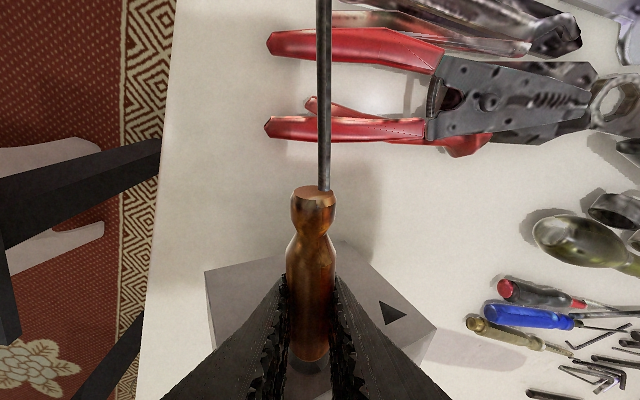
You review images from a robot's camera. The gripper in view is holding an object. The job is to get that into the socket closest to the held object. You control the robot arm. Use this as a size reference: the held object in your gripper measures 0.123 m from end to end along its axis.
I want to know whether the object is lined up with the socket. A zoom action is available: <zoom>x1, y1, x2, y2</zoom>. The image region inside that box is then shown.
<zoom>160, 160, 400, 400</zoom>
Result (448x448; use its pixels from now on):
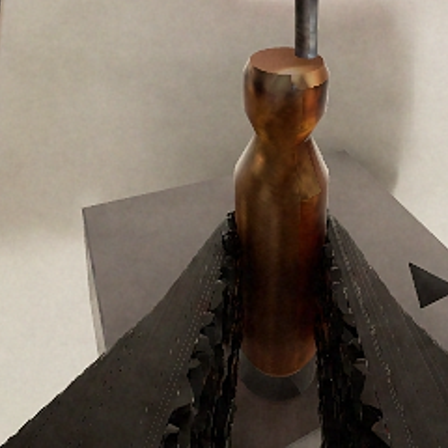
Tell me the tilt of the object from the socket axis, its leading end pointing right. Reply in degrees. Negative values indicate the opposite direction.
5.3
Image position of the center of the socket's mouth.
x=275, y=356
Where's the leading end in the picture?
x=278, y=343
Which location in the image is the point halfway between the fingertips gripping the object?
x=280, y=234
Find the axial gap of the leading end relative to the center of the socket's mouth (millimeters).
5 mm
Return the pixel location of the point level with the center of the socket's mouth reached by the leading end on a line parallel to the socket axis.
x=276, y=357
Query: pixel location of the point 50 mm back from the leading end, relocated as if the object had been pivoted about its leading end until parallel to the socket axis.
x=309, y=152
